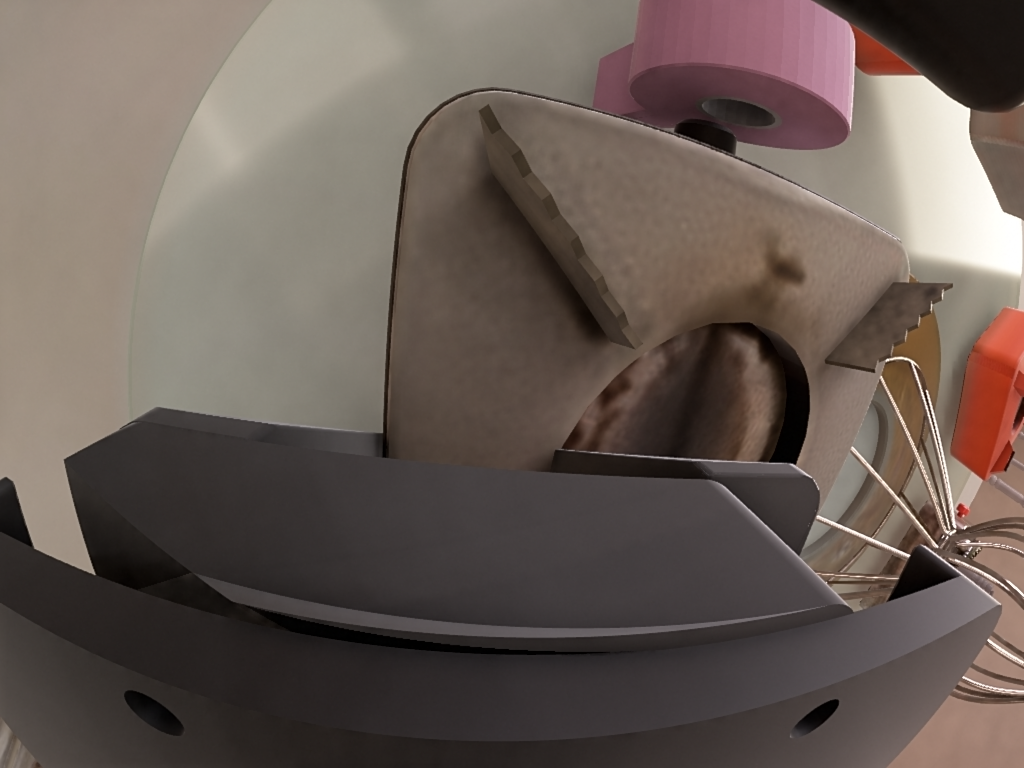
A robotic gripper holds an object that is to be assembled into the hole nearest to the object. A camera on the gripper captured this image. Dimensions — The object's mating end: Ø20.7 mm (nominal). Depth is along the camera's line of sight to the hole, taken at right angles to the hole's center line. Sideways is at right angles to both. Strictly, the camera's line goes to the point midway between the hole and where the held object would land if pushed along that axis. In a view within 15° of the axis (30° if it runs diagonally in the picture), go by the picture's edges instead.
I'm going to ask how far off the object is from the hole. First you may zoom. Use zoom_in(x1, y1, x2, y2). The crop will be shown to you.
zoom_in(540, 30, 860, 350)
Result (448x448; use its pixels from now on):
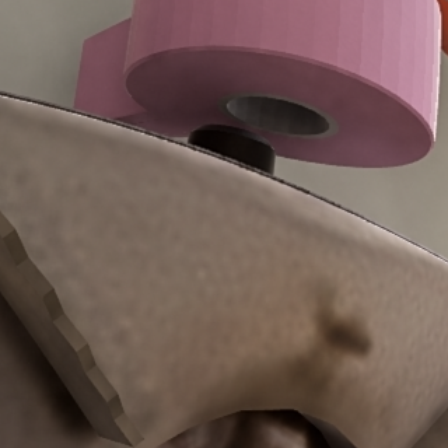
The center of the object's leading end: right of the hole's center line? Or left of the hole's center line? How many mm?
9.1 mm left
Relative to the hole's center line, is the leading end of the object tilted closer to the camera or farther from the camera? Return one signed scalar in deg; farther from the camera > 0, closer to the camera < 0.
-3
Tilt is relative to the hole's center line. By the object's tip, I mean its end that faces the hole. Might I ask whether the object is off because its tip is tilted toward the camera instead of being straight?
Yes
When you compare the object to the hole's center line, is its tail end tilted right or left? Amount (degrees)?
1° left
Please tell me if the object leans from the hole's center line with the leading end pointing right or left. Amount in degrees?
1° right
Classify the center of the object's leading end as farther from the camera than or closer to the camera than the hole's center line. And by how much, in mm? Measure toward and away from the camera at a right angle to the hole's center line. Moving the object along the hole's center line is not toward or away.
7.9 mm farther
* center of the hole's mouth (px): x=278, y=116
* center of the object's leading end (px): x=233, y=135
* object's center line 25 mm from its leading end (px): x=215, y=239
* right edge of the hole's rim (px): x=329, y=128
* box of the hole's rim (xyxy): [227, 96, 329, 135]
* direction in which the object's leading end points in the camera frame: [0.15, -0.91, -0.39]
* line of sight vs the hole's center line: 71°
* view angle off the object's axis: 77°
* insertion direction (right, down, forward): [0.15, -0.93, -0.33]
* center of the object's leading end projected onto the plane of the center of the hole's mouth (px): x=236, y=118
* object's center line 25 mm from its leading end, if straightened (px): x=217, y=239
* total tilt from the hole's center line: 3°
